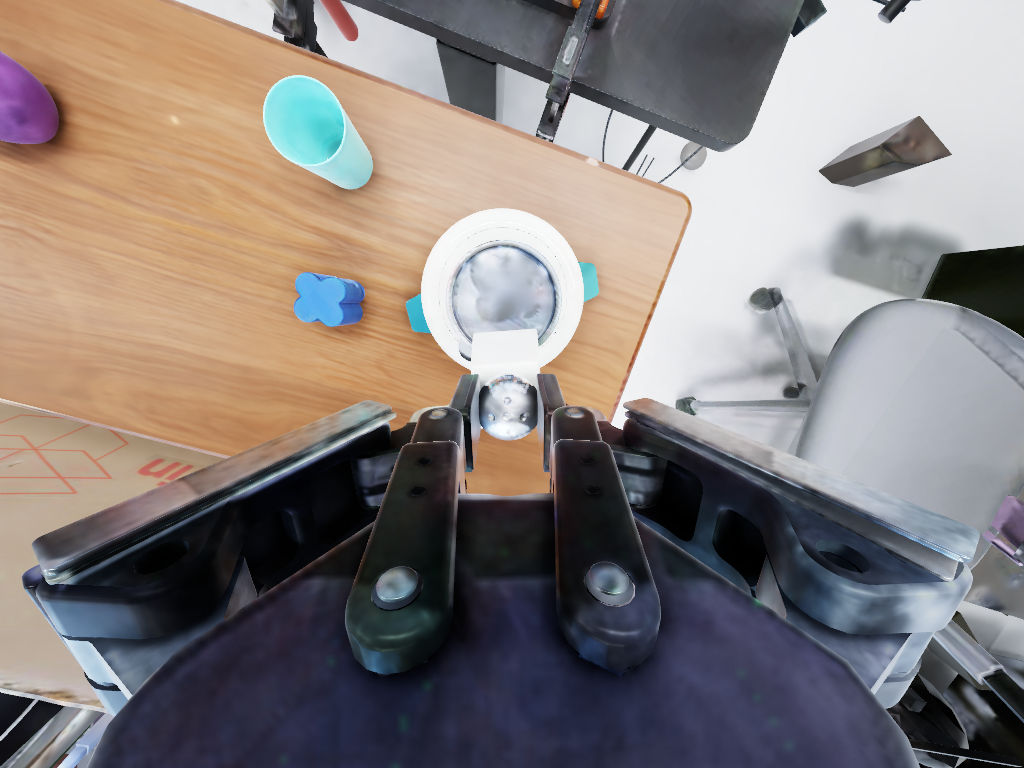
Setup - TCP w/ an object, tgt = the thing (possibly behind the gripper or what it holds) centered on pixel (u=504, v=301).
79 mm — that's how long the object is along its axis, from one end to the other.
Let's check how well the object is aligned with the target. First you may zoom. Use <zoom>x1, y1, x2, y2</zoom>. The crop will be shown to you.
<zoom>370, 120, 740, 490</zoom>
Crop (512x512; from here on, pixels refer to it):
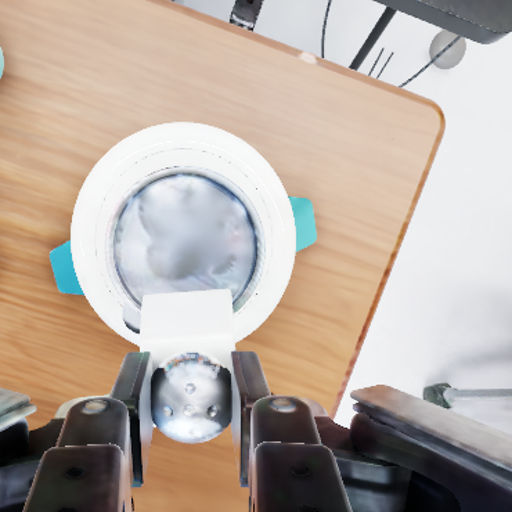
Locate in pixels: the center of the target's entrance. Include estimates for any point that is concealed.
(185, 251)
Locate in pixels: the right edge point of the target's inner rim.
(257, 251)
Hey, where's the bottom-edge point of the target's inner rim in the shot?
(186, 323)
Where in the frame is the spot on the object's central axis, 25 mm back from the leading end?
(190, 352)
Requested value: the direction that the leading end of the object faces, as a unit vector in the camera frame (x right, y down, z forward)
[-0.02, -0.33, 0.94]
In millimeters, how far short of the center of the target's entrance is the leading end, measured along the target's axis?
Hard to tell from nearly end-on: roughly 0 to 14 mm. A side view would settle it.
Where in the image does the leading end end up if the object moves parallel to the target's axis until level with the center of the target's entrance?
(189, 332)
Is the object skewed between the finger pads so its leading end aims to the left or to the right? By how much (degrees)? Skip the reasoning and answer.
1° left
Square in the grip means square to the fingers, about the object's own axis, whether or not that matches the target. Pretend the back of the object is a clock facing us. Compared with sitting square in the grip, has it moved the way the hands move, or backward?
It has moved backward, 4°.
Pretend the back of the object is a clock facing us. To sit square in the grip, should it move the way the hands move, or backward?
It should move the way the hands move, 4°.
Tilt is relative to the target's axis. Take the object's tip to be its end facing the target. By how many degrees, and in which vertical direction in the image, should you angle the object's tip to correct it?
7° down
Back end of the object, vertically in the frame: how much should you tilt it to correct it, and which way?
7°, up
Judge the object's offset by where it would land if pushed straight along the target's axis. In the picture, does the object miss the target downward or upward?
It misses downward in the picture.
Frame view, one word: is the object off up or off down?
down
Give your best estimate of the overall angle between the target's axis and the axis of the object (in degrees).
7
